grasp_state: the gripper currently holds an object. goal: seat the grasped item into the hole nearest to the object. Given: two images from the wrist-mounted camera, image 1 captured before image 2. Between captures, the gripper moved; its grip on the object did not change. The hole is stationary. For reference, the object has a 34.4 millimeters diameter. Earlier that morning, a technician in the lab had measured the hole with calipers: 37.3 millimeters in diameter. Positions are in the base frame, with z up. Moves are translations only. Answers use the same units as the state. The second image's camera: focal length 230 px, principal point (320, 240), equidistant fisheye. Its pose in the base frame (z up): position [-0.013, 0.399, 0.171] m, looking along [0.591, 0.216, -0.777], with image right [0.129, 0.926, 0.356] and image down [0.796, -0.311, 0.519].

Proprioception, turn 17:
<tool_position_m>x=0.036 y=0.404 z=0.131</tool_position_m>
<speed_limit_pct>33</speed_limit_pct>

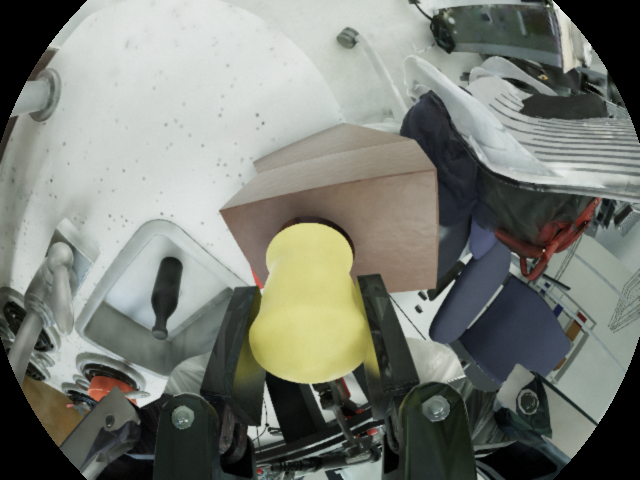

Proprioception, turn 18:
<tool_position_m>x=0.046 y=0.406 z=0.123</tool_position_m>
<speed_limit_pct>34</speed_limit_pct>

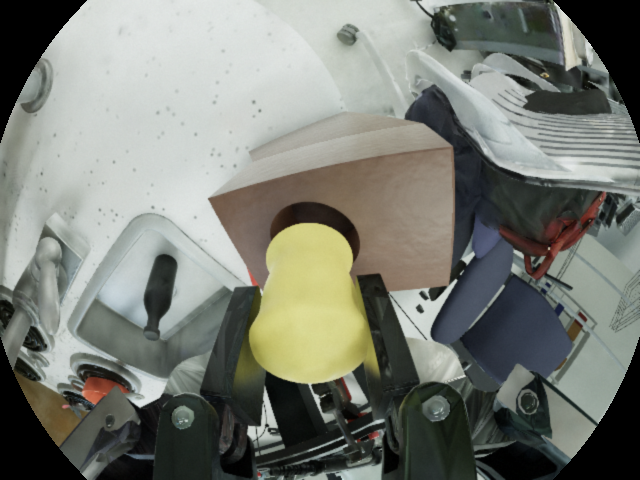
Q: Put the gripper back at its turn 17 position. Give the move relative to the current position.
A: x=-0.010 y=-0.002 z=0.008

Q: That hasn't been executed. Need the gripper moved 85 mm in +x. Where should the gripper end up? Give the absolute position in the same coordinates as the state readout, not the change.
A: x=0.131 y=0.406 z=0.123

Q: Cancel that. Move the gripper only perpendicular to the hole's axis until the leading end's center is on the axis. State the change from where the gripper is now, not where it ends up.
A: x=-0.005 y=0.001 z=0.001

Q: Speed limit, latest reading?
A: 34%
